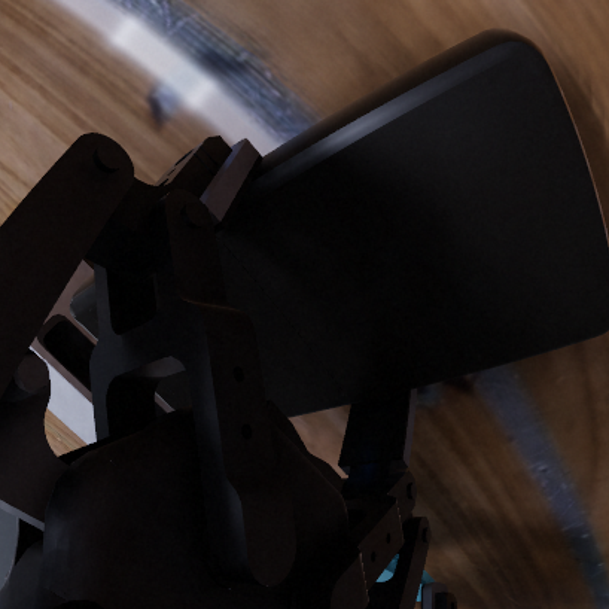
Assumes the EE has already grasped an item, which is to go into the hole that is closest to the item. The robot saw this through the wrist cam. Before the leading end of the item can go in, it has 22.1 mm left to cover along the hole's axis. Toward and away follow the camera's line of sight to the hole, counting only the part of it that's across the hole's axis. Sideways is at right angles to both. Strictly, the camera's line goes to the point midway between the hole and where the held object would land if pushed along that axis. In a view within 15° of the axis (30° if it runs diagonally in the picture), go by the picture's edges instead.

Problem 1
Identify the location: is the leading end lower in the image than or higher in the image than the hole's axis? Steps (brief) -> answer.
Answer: Leading end at x=141, y=364, hole at x=121, y=394
Gap along the axis ≈ 22.1 mm
Pushed straight in, it lands at x=116, y=384
Its miss has a component of 11.4 px up in the image
Scale that way ≈ 2.22 px/mm
Offset = 11.4 / 2.22 = 5.1 mm
=> higher
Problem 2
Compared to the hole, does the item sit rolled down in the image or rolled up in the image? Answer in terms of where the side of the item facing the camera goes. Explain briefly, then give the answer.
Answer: Across its leading end, its midline runs from x=75, y=302 to x=200, y=418
Matched to the hole, that would run from x=82, y=294 to x=195, y=428
So it's rolled about 8° down in the image
=> down
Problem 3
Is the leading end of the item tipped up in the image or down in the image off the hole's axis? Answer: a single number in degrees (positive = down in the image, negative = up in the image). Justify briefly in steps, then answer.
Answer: Leading end at x=141, y=364
50 mm back along its center line: x=231, y=329
If it were straight, that would be at x=219, y=304
The difference has a component of 26.7 px down in the image
At about 2.94 px/mm, that's 26.7 / 2.94 = 9.1 mm
Its back end leans asin(9.1 / 50) = 10° that way, so its leading end points up in the image
=> -10
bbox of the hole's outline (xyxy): [38, 316, 196, 471]
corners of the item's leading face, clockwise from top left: x=84, y=290, x=205, y=406, x=194, y=432, x=66, y=314
